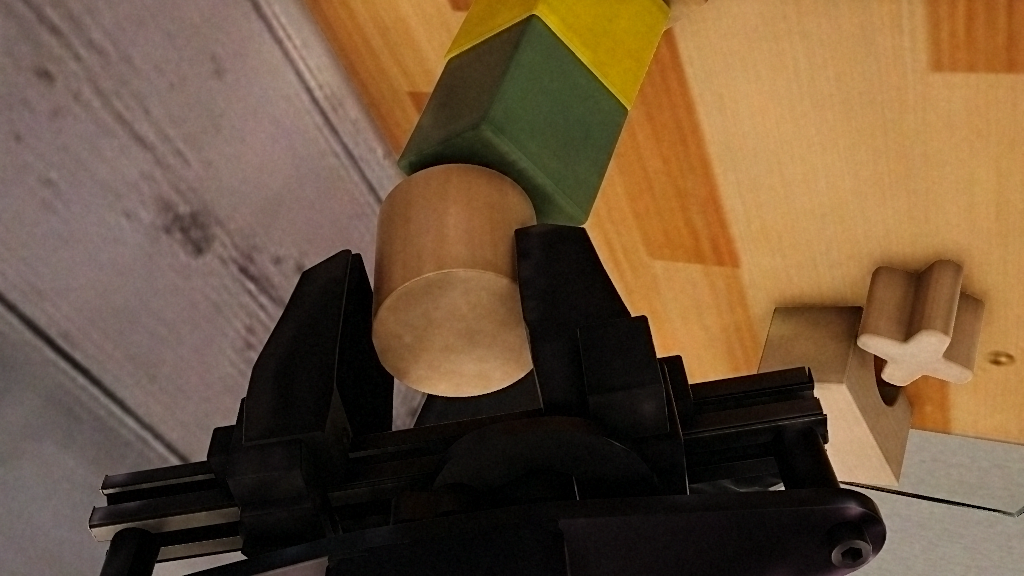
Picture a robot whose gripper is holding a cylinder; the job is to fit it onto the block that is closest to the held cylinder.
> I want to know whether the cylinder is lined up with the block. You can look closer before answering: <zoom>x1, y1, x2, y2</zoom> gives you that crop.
<zoom>260, 80, 690, 510</zoom>
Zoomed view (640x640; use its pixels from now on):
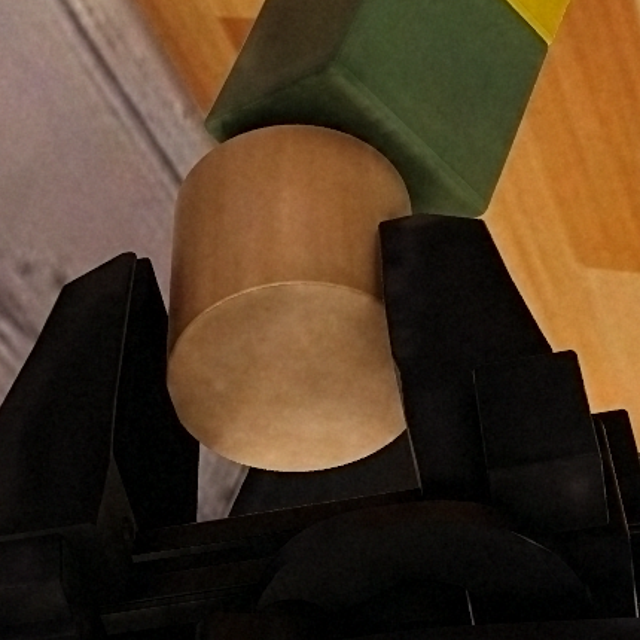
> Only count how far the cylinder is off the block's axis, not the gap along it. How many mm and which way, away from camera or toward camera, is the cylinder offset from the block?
1.2 mm away from the camera.
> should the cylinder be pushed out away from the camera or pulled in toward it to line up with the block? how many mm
pulled in toward the camera, 1.2 mm
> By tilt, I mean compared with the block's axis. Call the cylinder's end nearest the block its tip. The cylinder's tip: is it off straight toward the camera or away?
Away, by 24°.
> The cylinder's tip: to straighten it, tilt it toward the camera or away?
Toward, by 24°.
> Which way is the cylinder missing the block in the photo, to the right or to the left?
It's missing it to the left.
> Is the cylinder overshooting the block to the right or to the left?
left
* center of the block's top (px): (339, 173)
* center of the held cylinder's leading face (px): (293, 219)
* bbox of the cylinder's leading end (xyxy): [173, 123, 410, 307]
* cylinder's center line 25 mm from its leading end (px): (298, 362)
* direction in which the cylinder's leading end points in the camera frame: [-0.06, -0.66, 0.75]
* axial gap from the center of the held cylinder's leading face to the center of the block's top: 8.0 mm
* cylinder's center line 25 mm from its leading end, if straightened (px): (212, 391)
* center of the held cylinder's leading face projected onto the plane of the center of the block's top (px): (316, 168)
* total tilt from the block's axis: 29 deg
